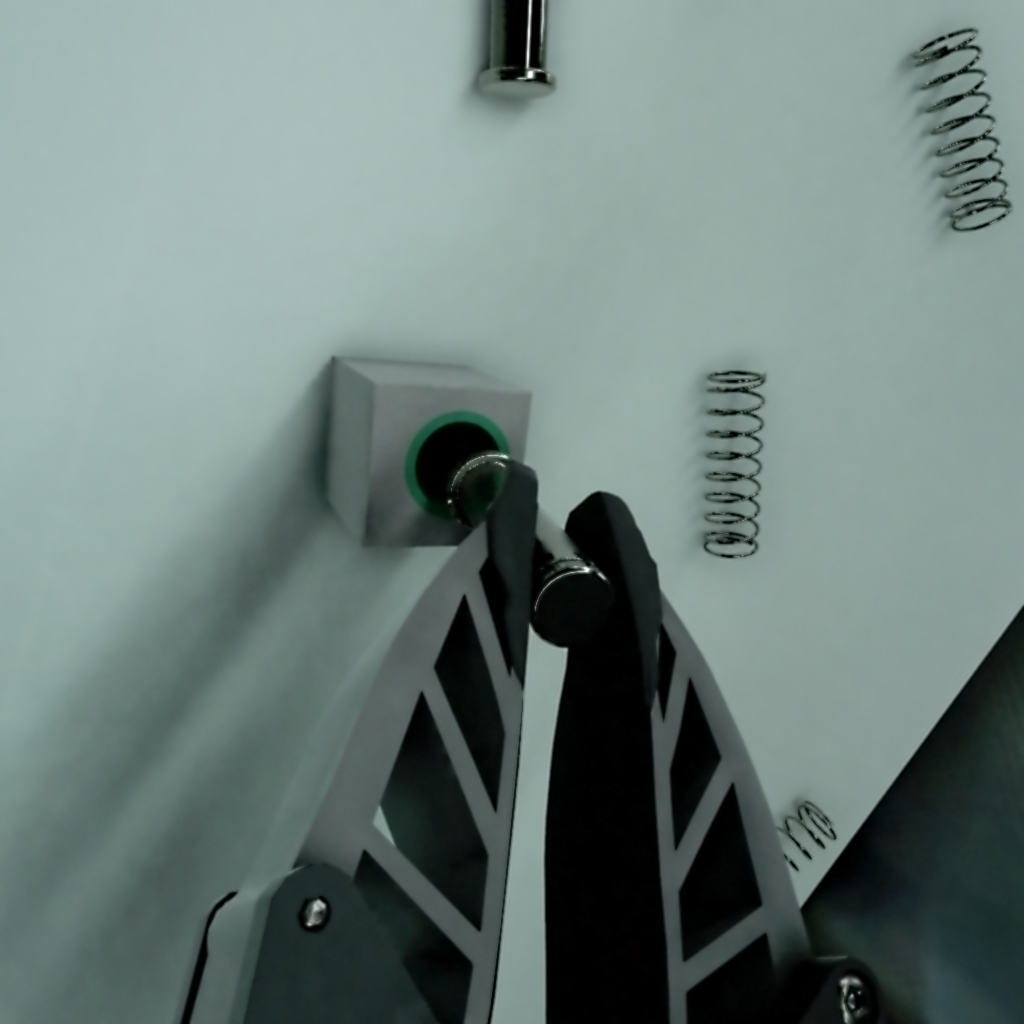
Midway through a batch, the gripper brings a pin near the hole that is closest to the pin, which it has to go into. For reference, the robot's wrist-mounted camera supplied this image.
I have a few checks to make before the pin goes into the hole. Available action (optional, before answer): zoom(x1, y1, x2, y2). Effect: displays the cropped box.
zoom(440, 250, 870, 680)
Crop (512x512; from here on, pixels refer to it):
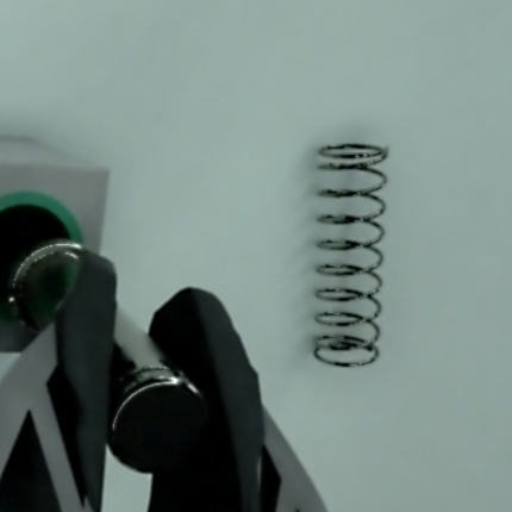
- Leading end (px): (55, 284)
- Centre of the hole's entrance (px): (22, 257)
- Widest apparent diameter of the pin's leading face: 99 px
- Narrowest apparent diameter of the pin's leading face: 93 px
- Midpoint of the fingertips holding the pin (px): (128, 316)
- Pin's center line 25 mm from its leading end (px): (89, 332)
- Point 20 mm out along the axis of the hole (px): (68, 290)
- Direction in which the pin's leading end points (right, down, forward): [-0.22, -0.29, 0.93]
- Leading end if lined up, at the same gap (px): (27, 261)
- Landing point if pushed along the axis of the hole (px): (49, 280)
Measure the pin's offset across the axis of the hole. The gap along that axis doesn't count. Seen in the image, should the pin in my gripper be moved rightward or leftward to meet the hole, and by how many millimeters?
Leftward, 4.7 mm
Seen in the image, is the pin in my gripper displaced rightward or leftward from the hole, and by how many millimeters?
Rightward, 4.7 mm
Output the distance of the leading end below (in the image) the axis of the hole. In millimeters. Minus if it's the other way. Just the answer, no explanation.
+4.5
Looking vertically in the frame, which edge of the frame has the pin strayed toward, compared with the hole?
The bottom edge
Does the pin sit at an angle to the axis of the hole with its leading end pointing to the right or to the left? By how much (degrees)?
10 deg right
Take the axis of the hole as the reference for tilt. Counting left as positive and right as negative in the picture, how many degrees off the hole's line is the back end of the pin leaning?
10°
